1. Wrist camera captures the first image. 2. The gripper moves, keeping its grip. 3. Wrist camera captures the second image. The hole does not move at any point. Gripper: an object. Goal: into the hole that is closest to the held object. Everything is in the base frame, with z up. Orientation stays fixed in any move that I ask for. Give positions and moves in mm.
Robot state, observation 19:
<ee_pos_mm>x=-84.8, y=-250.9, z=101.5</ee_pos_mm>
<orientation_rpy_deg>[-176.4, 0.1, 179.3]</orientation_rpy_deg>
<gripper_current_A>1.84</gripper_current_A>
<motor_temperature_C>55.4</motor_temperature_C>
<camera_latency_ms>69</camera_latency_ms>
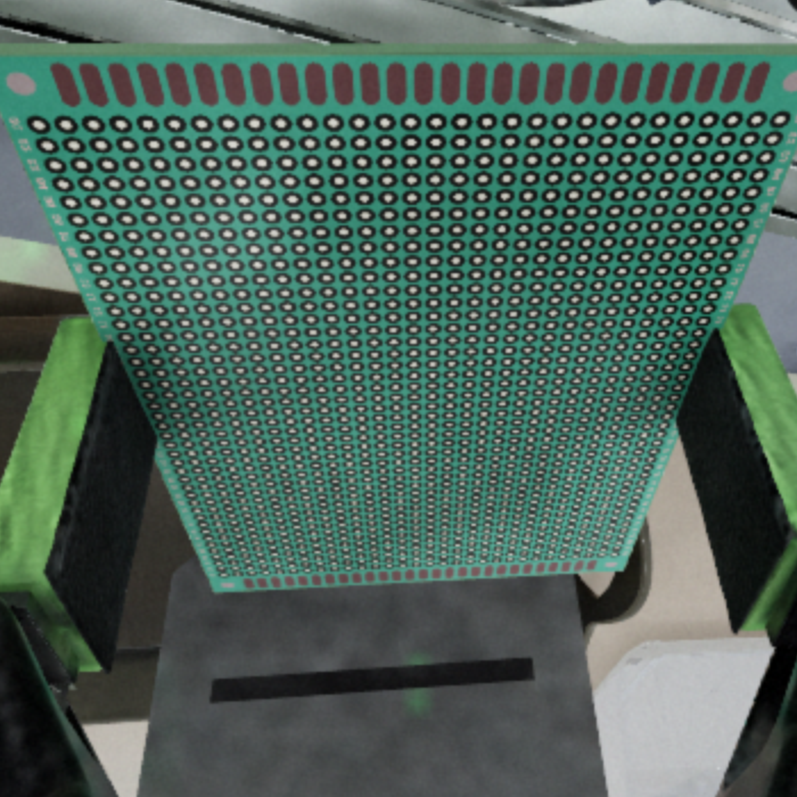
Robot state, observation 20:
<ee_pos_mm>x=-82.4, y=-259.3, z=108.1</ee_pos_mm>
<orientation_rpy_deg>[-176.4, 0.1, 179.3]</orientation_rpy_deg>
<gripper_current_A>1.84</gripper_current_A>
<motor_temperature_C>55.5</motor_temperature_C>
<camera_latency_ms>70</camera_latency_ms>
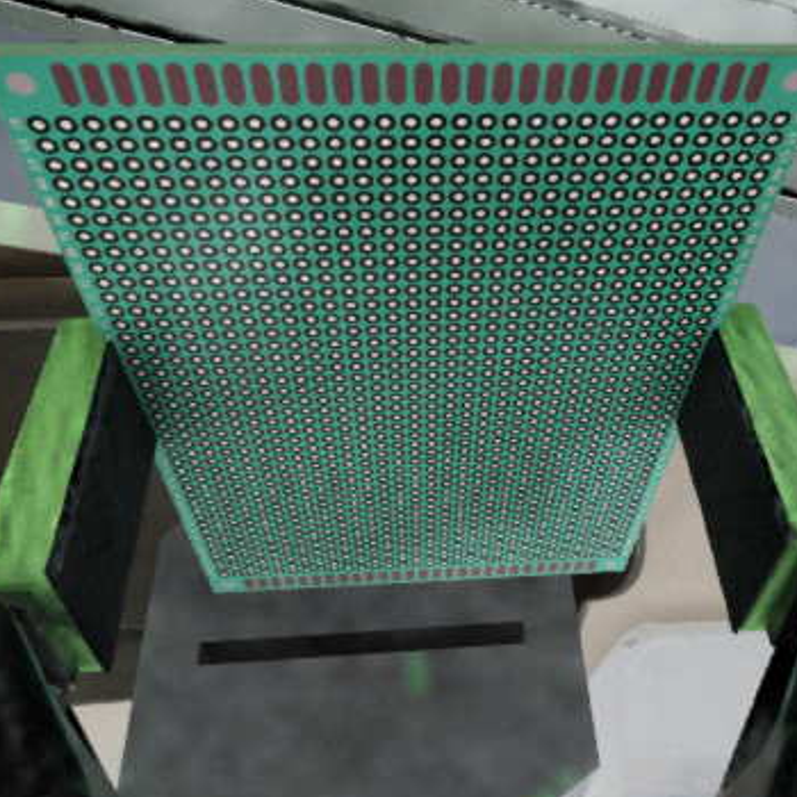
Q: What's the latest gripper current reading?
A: 1.84 A
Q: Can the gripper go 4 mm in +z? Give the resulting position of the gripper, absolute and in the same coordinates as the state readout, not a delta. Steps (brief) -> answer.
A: Now at x=-82.4, y=-259.3, z=108.1
Move by x=0.0, y=0.0, z=4.0
x: -82.4 + 0.0 = -82.4
y: -259.3 + 0.0 = -259.3
z: 108.1 + 4.0 = 112.1
=> x=-82.4, y=-259.3, z=112.1
